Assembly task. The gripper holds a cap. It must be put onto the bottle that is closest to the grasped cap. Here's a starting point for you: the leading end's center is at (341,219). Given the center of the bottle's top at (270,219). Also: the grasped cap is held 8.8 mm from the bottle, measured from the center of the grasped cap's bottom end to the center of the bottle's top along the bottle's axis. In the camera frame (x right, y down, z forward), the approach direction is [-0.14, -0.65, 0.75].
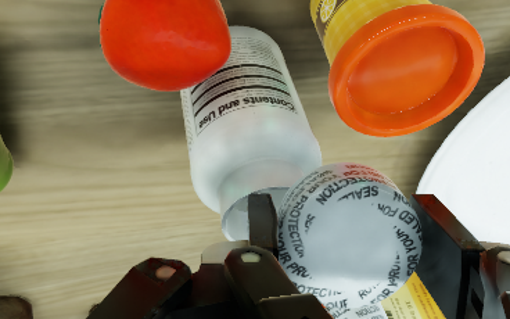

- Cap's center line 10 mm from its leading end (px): (347,236)
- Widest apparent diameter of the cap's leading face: 128 px
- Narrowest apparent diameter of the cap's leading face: 113 px
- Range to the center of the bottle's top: 17.9 cm
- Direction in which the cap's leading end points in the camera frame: [0.04, -0.27, 0.96]
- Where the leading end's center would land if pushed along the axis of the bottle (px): (332,197)
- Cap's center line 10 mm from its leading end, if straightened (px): (352,247)

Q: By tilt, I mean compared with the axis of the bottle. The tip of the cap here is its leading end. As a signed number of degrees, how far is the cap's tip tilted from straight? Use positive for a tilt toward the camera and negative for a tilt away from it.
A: -27.3°

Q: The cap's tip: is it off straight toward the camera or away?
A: Away, by 27.3°.

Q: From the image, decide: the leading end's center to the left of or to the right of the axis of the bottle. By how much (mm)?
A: 21.0 mm right

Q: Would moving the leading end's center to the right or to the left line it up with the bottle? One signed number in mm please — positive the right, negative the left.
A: -21.0

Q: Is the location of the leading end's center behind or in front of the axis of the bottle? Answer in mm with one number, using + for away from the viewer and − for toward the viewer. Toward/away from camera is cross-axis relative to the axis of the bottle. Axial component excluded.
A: -1.6
